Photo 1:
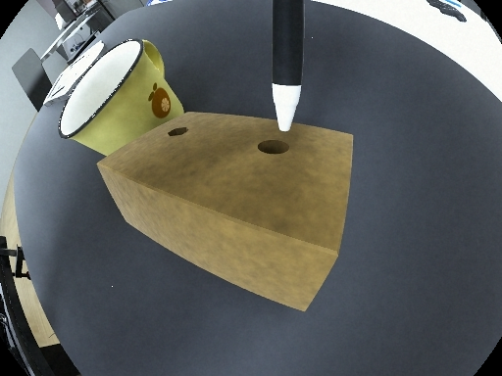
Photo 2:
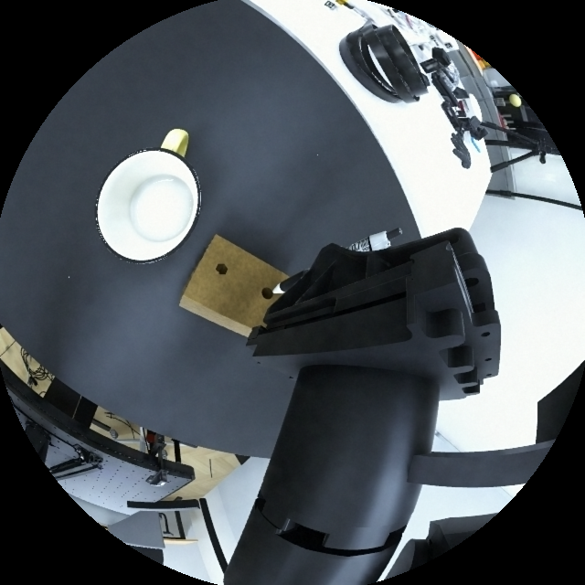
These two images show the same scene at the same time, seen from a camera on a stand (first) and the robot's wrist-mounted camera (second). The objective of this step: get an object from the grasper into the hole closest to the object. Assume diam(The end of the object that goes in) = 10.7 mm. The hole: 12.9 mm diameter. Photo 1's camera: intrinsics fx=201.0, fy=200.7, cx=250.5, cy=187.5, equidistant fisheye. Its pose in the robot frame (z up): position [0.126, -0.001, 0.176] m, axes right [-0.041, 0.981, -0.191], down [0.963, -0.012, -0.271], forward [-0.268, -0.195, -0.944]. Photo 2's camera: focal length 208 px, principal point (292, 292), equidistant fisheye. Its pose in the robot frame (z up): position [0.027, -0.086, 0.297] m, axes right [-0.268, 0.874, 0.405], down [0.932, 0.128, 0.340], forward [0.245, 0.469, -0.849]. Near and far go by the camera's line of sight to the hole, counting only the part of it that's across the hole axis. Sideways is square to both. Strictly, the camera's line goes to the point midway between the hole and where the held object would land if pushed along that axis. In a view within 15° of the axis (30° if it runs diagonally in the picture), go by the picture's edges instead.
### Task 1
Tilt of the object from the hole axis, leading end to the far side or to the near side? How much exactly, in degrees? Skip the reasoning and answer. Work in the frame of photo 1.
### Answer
far side, 1 degree
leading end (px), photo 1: (284, 129)
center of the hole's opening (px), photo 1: (273, 146)
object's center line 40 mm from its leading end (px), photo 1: (288, 24)
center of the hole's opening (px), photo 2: (267, 293)
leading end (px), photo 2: (274, 291)
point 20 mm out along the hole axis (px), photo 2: (276, 287)
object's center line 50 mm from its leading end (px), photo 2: (304, 276)
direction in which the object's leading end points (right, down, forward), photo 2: [-0.58, 0.25, 0.77]
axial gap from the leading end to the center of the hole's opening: 7.4 mm
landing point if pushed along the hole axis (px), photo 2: (270, 293)
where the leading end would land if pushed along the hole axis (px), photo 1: (283, 146)
